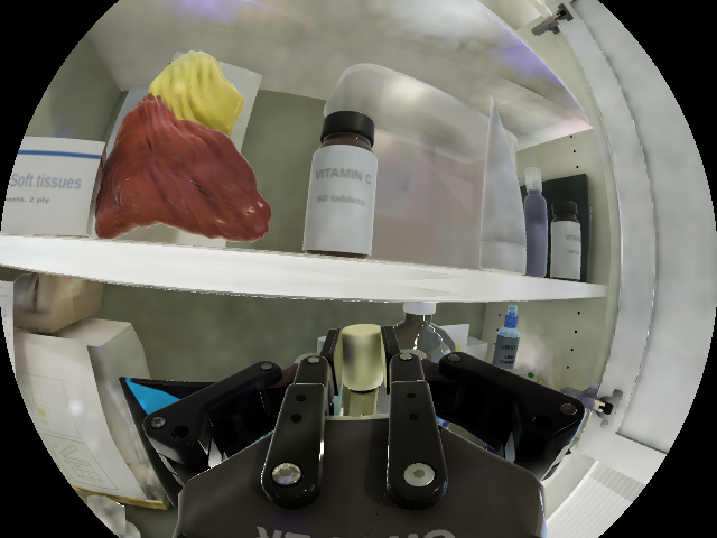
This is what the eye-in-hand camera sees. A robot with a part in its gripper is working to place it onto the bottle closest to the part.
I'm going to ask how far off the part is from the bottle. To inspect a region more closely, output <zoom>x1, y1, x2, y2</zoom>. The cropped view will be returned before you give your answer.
<zoom>300, 340, 420, 460</zoom>
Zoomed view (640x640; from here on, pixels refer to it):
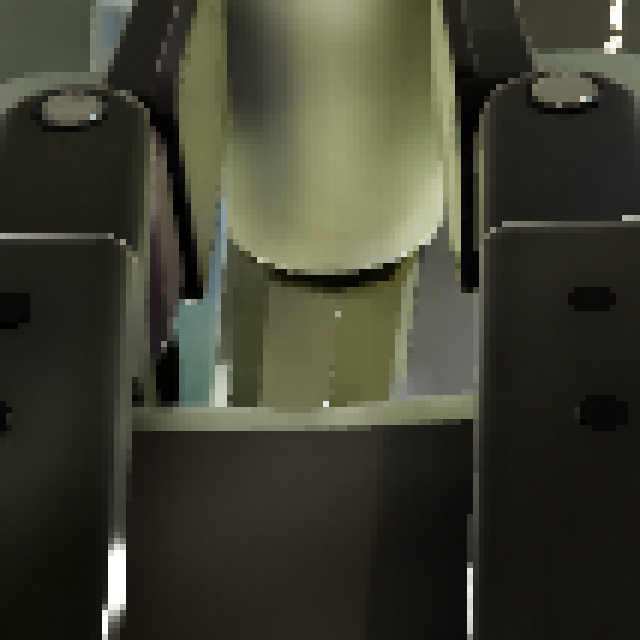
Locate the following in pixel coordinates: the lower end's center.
[335, 224]
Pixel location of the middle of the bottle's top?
[329, 252]
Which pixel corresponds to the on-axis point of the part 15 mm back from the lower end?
[330, 109]
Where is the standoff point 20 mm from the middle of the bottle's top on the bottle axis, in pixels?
[345, 96]
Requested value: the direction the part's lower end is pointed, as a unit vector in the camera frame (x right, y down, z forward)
[0.04, 1.00, 0.04]
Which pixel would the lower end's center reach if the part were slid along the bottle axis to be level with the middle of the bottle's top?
[333, 245]
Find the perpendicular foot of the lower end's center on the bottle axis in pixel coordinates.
[331, 232]
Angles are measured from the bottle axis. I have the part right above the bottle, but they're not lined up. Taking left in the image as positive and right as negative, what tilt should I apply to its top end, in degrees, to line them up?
-7°
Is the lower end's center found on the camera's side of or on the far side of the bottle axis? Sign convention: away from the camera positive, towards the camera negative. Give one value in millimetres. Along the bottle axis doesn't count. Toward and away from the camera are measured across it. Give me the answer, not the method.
2.0
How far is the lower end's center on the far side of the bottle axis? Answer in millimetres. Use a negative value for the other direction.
2.0
